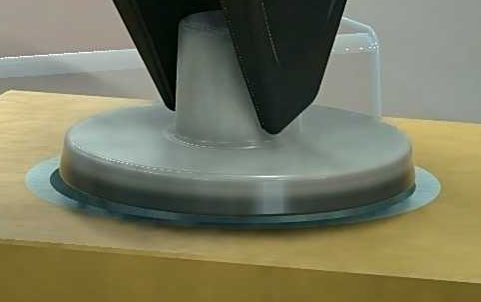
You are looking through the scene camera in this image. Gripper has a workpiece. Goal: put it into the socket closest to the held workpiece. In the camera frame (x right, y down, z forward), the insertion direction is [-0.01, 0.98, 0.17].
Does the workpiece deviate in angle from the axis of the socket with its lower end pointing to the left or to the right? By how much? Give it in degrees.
0°

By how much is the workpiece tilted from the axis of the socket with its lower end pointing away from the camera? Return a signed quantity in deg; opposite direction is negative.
1

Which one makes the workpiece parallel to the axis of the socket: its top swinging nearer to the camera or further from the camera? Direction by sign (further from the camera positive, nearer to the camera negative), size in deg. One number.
1

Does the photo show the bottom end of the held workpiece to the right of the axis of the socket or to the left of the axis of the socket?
Right

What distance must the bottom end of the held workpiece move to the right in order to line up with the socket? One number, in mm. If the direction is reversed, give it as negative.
-0.8

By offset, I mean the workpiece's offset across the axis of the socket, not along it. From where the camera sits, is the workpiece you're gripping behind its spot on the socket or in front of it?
In front

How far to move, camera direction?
13.8 mm away from the camera.
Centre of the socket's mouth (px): (232, 181)
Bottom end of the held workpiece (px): (237, 173)
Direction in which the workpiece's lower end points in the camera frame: [-0.01, 0.98, 0.19]
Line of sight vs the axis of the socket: 78°
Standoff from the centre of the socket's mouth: 4.4 mm
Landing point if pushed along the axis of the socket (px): (236, 198)
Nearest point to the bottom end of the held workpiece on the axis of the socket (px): (232, 156)
